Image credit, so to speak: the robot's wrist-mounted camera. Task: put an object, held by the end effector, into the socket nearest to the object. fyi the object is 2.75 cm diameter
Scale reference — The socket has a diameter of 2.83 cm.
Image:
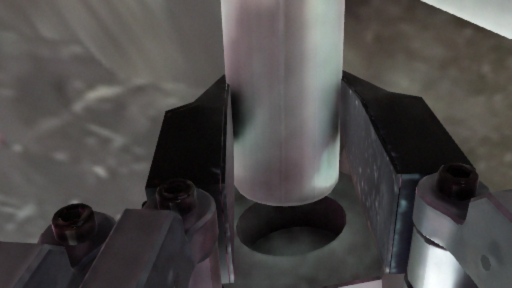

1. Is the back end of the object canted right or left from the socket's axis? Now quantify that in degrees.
7° right
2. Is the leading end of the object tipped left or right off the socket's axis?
left
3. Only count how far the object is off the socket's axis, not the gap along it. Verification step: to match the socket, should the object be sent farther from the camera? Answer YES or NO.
NO
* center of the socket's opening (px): x=290, y=220
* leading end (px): x=285, y=179
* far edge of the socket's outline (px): x=286, y=192
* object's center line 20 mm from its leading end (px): x=284, y=108
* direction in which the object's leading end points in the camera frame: [0.04, 0.91, 0.42]
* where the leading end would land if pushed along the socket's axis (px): x=289, y=207
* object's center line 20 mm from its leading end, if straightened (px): x=274, y=109
